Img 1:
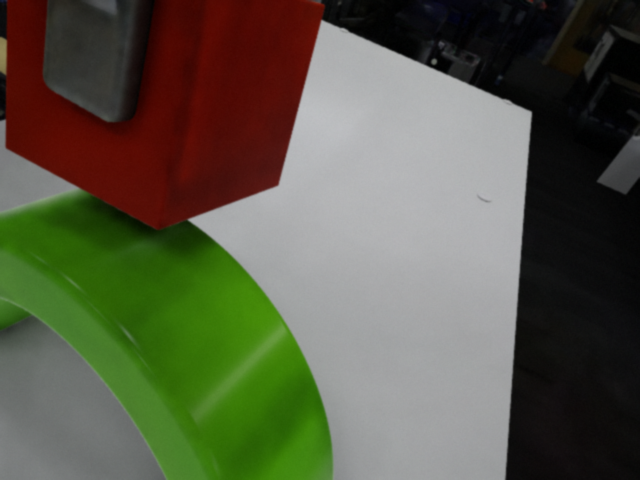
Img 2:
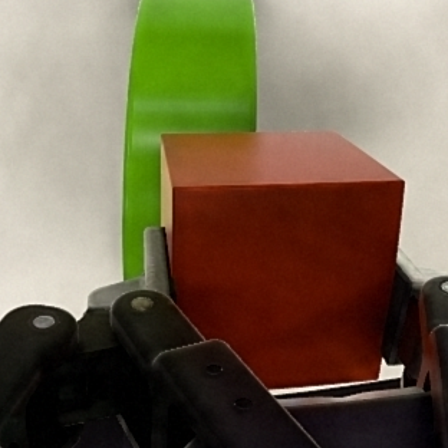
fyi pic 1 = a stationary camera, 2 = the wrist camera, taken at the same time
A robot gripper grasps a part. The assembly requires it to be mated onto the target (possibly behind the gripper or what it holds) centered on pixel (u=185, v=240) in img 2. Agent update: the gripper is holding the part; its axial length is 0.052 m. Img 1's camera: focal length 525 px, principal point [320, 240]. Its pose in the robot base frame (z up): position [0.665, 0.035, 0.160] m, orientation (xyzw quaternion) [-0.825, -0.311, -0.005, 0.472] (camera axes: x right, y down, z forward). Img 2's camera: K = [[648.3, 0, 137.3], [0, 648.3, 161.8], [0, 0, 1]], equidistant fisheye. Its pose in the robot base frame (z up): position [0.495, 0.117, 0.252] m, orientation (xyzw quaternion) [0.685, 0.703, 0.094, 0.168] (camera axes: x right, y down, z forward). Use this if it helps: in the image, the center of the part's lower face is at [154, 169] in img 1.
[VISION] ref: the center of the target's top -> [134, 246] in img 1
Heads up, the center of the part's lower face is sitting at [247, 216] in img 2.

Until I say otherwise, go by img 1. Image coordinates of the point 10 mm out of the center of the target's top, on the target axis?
[139, 214]

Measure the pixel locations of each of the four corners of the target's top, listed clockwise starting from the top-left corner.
[25, 251], [160, 197], [225, 242], [101, 312]

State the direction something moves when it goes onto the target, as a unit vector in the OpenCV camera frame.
[-0.30, 0.78, 0.55]

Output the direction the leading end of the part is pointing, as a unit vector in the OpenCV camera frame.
[-0.26, 0.87, 0.42]

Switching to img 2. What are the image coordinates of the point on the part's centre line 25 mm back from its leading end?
[263, 248]

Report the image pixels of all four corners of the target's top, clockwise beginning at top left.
[121, 202], [252, 208], [246, 276], [122, 270]

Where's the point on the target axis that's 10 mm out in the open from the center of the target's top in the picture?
[184, 256]

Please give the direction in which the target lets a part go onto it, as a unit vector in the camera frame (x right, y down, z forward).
[0.11, -0.36, 0.93]

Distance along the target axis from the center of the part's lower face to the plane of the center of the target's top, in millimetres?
9.3 mm

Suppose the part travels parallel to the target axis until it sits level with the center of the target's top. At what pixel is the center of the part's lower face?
[246, 203]

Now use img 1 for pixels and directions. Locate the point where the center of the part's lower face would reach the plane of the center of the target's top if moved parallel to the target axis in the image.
[150, 197]

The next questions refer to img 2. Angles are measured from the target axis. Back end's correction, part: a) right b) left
b

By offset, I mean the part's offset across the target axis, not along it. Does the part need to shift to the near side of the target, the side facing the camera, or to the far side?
far

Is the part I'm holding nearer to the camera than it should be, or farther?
It's nearer than it should be.

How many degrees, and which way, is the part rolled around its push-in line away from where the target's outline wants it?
2° counterclockwise.

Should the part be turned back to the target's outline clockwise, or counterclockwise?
clockwise

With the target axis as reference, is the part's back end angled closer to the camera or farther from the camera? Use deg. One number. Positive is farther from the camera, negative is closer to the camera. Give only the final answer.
-7
